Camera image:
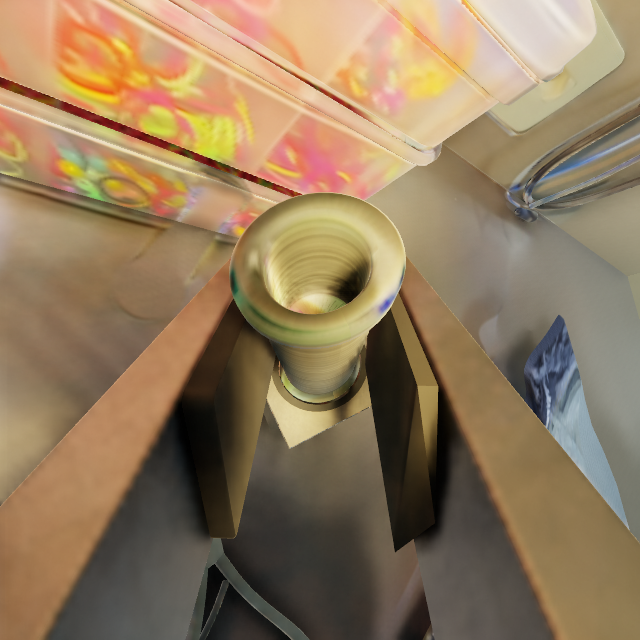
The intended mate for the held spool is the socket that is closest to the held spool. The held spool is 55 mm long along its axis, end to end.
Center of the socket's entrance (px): [320, 364]
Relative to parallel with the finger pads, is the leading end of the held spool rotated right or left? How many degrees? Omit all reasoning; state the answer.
Right, 1.3 degrees
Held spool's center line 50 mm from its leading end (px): [307, 293]
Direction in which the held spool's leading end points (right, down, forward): [0.03, 0.29, 0.96]
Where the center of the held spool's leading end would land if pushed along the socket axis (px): [318, 364]
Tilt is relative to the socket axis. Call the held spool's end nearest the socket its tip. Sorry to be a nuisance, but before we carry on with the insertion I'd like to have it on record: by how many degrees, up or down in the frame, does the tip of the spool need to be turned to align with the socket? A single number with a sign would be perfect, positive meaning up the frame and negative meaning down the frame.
+7.6°
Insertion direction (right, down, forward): [-0.06, 0.16, 0.98]
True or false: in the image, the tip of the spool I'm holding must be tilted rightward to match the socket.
False
